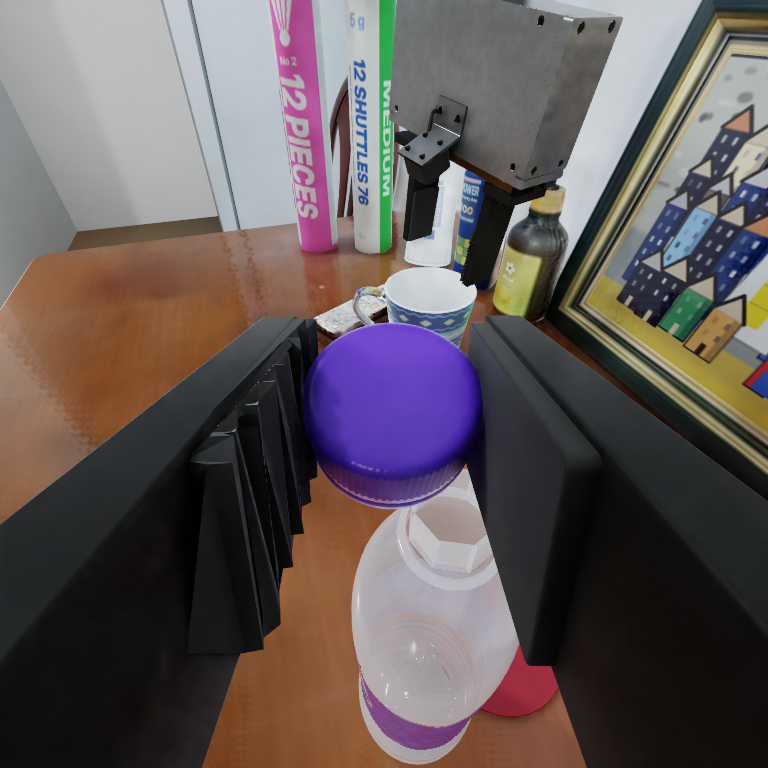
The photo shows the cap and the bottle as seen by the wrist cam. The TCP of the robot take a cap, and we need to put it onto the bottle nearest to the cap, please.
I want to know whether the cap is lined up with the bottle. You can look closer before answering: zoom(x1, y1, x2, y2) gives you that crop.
zoom(170, 330, 590, 750)
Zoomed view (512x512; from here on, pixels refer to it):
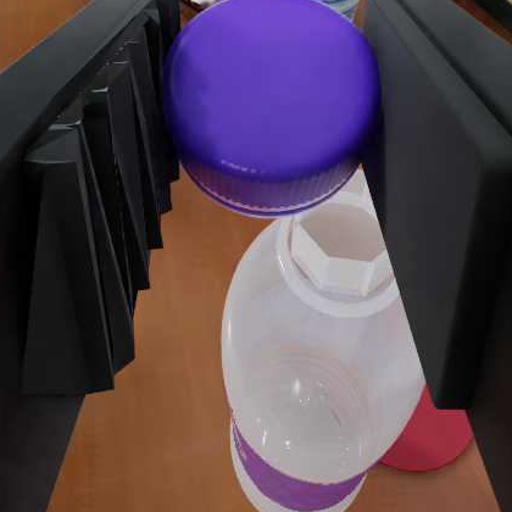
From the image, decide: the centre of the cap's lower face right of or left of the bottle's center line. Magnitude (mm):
Left, 16.4 mm
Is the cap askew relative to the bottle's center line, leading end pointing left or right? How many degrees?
Left, 2 degrees
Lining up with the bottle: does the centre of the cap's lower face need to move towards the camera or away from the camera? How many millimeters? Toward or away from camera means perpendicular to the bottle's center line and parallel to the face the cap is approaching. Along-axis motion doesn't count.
Away, 7.8 mm
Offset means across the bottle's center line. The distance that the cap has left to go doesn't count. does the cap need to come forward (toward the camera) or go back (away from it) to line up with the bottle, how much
back, 7.8 mm
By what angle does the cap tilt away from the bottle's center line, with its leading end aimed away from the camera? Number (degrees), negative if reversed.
14
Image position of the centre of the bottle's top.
(350,212)
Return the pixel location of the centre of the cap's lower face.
(269,126)
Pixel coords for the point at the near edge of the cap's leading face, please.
(250,218)
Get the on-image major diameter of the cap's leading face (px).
188 px
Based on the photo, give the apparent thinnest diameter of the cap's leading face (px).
170 px
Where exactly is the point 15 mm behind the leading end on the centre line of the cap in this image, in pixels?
(271,76)
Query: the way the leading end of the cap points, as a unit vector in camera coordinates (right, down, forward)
[0.00, 0.55, 0.84]
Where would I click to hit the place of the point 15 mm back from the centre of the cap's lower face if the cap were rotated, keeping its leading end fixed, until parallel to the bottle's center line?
(271,55)
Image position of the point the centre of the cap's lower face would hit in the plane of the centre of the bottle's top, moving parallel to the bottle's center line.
(267,233)
